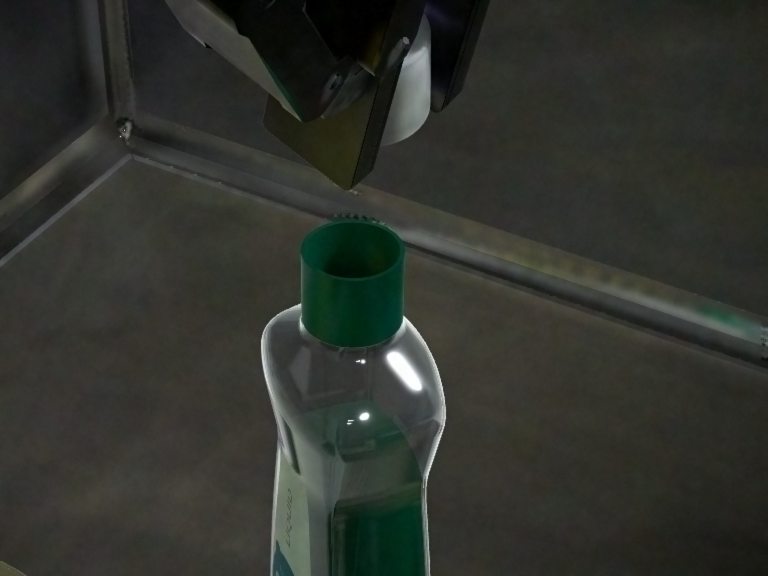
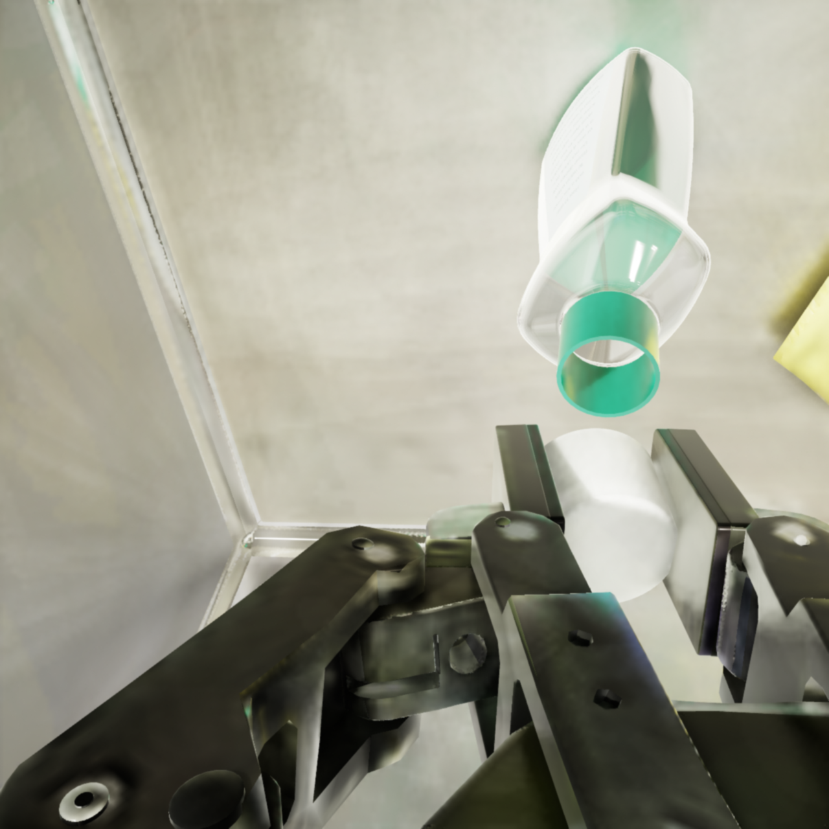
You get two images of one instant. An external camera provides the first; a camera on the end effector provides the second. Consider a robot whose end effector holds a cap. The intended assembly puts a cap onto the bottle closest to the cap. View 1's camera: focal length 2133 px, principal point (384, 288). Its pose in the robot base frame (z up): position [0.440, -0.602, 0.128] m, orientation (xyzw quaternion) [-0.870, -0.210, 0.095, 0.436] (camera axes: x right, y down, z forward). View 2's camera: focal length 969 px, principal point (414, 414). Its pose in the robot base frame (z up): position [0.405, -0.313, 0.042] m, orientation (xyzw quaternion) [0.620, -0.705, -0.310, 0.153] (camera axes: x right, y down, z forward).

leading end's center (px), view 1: (368, 104)
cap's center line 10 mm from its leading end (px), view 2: (598, 519)
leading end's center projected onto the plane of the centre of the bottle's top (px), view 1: (366, 244)
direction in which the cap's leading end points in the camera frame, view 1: [0.01, 0.65, 0.76]
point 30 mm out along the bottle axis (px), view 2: (604, 480)
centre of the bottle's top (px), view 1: (352, 249)
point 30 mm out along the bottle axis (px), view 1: (354, 118)
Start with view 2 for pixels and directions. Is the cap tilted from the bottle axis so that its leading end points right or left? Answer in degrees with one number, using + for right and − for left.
-11
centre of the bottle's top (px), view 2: (607, 378)
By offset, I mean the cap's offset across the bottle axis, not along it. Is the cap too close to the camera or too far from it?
Too close
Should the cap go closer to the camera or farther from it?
Farther
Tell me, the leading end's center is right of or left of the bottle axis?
left
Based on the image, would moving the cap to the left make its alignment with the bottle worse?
Yes
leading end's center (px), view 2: (588, 482)
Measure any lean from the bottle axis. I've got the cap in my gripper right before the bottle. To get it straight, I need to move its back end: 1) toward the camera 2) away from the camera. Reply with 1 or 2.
2
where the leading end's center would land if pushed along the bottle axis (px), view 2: (593, 372)
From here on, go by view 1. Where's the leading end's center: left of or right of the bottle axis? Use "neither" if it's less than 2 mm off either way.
right
